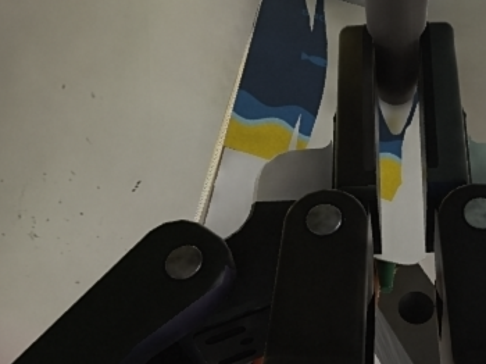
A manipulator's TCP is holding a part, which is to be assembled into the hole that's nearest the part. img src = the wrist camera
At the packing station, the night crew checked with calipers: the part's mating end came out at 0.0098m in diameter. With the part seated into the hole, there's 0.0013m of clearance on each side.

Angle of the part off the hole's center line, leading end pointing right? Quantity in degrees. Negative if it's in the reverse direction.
-0.2
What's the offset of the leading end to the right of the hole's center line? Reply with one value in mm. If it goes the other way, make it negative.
-6.9
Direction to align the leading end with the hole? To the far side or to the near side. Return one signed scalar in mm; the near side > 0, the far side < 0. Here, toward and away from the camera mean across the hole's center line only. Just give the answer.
-3.7
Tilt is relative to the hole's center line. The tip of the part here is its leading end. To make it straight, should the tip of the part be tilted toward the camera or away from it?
The tip should be tilted 23.5° toward the camera.
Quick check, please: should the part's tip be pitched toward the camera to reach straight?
Yes
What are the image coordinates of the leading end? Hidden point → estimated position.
[396, 129]
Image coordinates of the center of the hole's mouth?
[416, 307]
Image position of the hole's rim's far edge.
[416, 291]
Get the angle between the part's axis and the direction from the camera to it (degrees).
21.9°
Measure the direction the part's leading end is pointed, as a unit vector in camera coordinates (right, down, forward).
[0.03, 0.43, 0.90]
